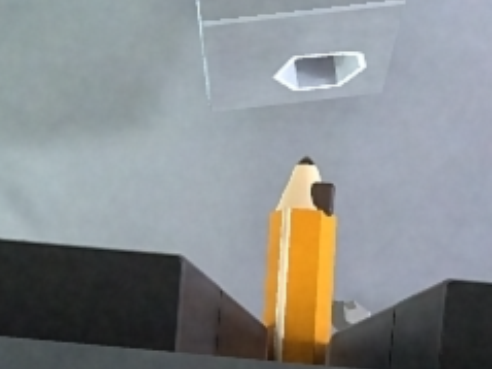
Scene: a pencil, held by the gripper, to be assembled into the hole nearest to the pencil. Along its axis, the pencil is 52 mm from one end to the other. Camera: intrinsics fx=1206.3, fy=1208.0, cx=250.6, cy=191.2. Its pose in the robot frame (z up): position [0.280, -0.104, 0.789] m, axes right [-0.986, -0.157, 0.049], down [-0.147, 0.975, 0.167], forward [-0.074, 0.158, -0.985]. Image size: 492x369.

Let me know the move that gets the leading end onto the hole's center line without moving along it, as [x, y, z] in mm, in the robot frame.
[-4.8, 0.9, -4.1]
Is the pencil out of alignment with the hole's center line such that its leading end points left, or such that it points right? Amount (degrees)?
right, 11°
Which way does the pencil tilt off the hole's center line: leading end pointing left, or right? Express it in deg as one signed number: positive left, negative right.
-11
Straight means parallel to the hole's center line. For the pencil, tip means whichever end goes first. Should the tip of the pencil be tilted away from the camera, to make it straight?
Yes
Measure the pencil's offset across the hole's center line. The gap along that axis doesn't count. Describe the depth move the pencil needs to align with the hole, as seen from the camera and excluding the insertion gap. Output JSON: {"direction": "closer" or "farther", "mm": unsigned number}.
{"direction": "farther", "mm": 5}
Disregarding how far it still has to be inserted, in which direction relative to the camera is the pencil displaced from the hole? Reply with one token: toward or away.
toward
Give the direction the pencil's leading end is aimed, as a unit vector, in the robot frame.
[0.06, -0.93, -0.37]
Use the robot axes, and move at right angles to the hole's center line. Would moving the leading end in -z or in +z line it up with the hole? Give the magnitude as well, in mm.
-z, 4 mm
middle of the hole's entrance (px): (320,70)
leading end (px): (307,151)
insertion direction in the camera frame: [-0.12, -0.94, 0.31]
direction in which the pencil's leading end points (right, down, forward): [0.07, -0.97, 0.22]
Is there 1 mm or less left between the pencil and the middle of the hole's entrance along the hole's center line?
no
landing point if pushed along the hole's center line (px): (294,62)
